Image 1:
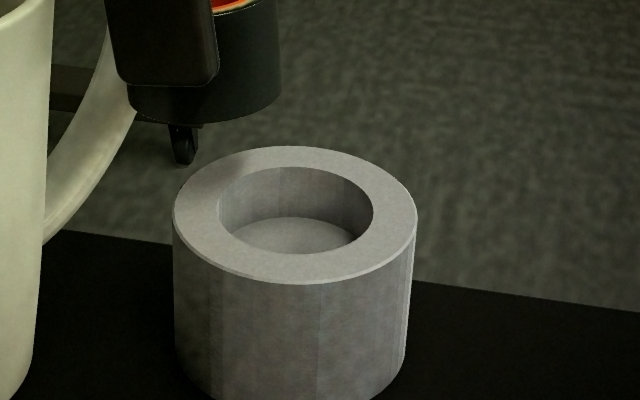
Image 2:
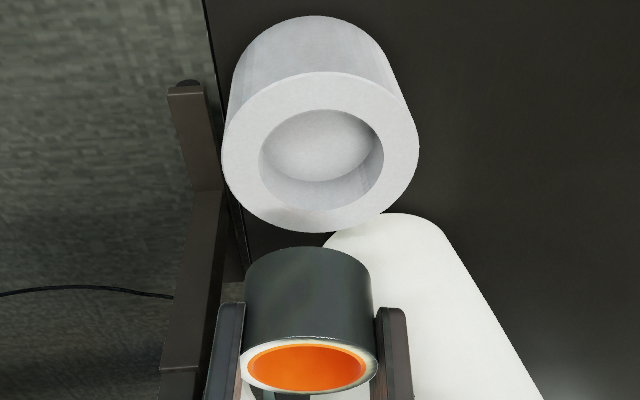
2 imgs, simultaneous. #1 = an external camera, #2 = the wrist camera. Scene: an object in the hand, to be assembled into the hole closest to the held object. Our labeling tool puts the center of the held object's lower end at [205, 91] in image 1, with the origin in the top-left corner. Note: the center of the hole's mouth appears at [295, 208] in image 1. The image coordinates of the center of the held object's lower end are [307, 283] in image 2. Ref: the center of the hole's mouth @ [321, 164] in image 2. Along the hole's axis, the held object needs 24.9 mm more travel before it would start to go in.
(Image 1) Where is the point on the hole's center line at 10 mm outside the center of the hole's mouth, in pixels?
[296, 172]
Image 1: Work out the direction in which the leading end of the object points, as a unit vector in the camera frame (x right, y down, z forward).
[0.05, 0.88, 0.48]
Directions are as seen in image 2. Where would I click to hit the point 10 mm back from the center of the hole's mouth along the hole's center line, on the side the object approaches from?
[324, 186]
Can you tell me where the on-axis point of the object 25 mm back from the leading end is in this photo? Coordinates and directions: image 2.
[306, 369]
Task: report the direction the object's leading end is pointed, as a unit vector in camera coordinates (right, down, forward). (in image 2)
[-0.01, -0.74, 0.67]
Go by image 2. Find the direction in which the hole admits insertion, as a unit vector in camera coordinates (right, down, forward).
[-0.07, -0.66, 0.75]
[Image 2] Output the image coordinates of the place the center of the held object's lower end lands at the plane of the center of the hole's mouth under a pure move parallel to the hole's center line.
[304, 222]
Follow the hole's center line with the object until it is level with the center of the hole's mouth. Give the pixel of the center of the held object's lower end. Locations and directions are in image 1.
[206, 181]
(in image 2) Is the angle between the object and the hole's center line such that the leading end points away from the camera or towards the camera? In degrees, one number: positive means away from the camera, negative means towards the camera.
-6
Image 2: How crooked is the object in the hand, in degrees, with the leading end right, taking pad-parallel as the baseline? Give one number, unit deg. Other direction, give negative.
0
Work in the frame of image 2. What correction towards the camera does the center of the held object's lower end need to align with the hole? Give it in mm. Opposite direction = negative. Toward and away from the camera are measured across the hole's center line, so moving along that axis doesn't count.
23
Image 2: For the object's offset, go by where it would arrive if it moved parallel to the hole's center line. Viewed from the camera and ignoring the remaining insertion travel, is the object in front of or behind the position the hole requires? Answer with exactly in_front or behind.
behind
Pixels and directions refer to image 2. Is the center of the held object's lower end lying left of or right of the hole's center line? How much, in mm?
Left, 7 mm
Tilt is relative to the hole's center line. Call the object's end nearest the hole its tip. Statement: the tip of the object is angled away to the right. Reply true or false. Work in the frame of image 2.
true
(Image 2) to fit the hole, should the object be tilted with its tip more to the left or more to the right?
left
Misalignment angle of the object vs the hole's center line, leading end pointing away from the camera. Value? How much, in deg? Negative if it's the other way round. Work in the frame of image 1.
-5
